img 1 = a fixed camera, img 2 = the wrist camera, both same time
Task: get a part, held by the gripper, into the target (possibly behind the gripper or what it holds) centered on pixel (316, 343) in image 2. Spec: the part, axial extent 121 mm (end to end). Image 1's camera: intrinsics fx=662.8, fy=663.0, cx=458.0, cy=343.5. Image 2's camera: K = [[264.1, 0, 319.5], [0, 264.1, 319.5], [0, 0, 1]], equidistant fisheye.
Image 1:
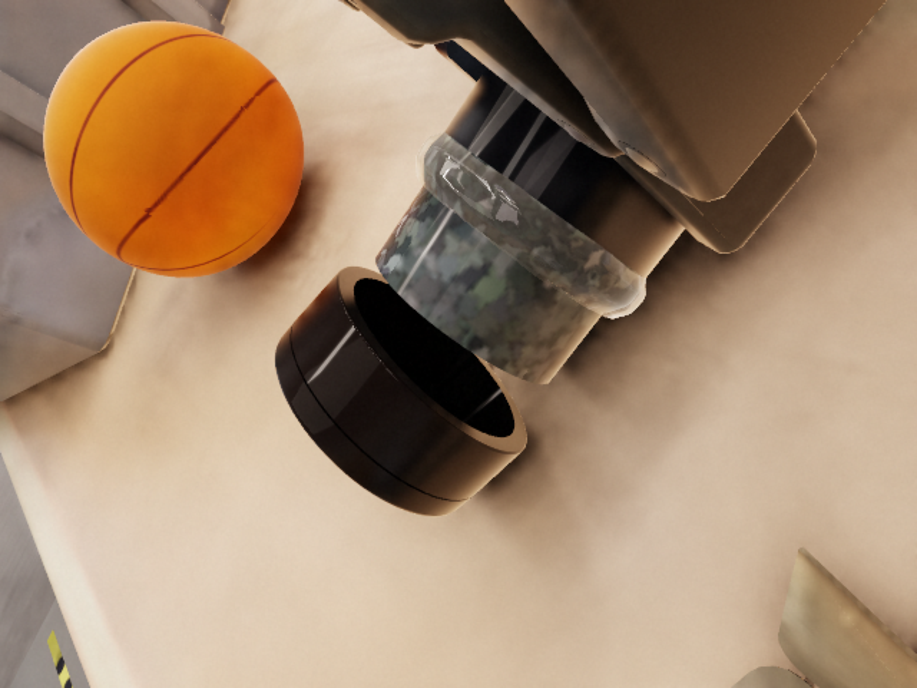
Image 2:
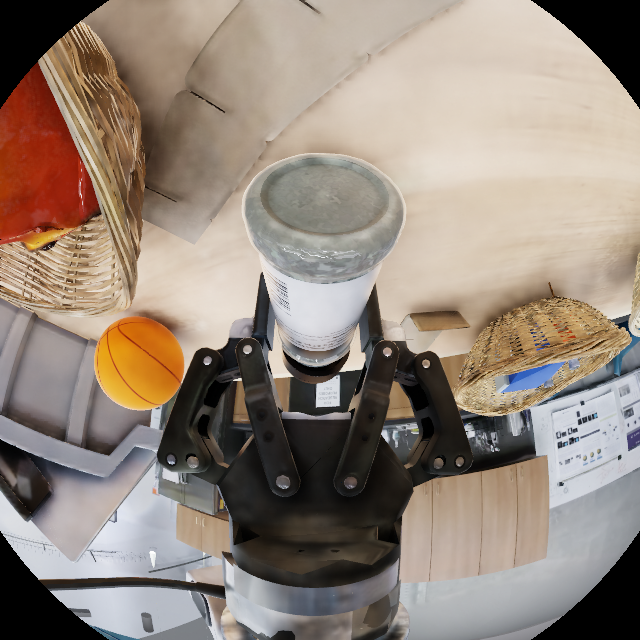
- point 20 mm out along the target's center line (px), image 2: [320, 330]
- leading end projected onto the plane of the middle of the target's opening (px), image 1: [434, 348]
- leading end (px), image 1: [465, 316]
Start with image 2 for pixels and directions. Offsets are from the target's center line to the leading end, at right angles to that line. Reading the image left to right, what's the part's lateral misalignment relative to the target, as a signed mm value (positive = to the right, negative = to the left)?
-1.9 mm
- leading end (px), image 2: [315, 337]
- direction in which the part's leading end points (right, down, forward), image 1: [-0.57, 0.78, 0.25]
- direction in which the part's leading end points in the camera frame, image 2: [-0.04, 0.41, 0.91]
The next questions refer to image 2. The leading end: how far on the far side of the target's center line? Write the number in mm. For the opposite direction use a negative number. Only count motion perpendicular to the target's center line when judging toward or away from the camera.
-0.6
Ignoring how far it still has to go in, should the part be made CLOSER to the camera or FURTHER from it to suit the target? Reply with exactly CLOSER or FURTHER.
FURTHER
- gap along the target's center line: 9.0 mm
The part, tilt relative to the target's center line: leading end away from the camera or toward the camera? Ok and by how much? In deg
7° away
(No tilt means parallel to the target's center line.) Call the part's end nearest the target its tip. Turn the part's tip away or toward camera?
toward
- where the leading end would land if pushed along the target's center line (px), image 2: [313, 343]
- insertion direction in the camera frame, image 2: [-0.15, 0.49, 0.86]
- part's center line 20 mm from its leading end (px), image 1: [526, 232]
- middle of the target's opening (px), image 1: [437, 354]
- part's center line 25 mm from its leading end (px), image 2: [316, 323]
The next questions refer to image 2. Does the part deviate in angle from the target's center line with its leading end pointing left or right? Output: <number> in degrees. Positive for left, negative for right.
-5
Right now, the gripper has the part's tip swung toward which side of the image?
Right
